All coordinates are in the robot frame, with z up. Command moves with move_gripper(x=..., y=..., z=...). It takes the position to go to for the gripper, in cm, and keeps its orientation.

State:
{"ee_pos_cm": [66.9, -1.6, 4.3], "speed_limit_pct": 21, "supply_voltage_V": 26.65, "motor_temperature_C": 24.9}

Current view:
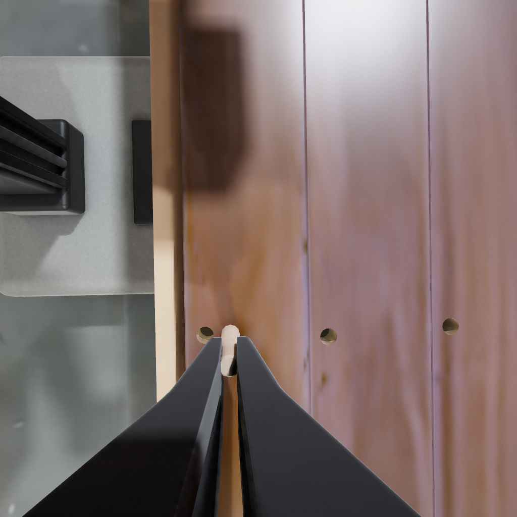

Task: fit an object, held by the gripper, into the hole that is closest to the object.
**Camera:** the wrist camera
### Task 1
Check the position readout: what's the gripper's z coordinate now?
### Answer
4.3 cm
